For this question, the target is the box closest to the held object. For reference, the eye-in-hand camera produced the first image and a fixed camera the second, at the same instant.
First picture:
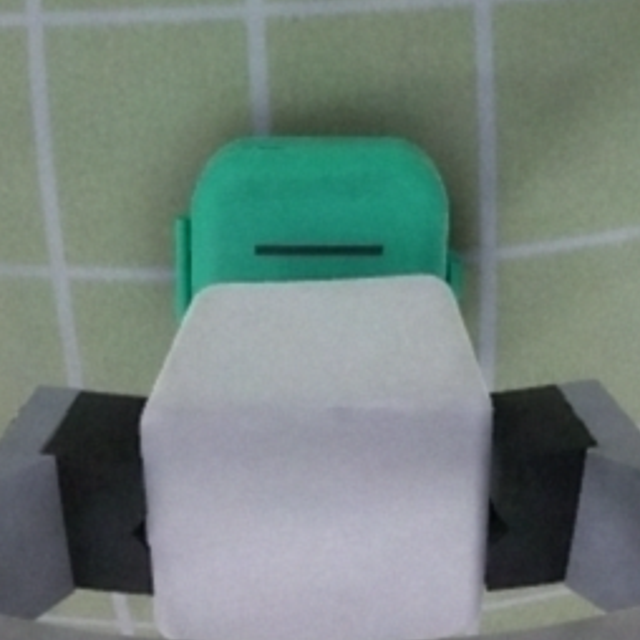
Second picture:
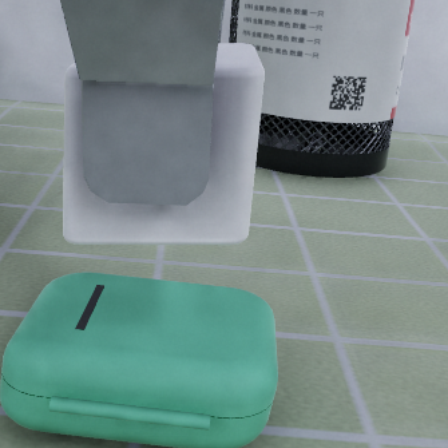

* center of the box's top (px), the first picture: (318, 324)
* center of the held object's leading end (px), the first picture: (322, 392)
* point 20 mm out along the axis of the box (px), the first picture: (325, 388)
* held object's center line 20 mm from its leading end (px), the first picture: (328, 467)
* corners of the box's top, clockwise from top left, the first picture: (200, 182), (439, 182), (423, 439), (206, 441)
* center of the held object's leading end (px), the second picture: (160, 214)
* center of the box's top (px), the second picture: (152, 312)
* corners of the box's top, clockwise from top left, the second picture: (60, 264), (265, 286), (270, 373), (10, 344)
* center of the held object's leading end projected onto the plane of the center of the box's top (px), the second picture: (152, 313)
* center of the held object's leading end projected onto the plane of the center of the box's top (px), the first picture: (316, 325)

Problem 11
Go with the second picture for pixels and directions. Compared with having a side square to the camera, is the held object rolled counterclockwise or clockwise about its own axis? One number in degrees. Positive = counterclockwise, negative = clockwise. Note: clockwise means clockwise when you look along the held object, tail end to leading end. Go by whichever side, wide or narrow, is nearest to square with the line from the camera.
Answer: -4.9

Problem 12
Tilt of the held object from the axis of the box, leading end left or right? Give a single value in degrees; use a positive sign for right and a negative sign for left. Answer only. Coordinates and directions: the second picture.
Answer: 5.7

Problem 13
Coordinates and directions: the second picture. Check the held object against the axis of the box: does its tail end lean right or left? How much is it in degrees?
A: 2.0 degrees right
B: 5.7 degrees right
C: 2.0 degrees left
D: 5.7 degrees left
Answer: D

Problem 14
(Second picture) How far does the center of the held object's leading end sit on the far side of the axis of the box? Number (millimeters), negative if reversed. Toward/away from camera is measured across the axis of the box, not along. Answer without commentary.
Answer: -0.4

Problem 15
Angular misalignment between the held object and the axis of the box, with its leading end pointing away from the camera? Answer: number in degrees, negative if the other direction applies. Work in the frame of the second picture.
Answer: 0.7

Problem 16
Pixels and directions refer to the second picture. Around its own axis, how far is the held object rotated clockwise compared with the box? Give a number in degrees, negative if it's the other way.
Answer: -2.5

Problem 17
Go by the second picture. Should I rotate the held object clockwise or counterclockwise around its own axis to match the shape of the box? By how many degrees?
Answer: 2.5 degrees clockwise
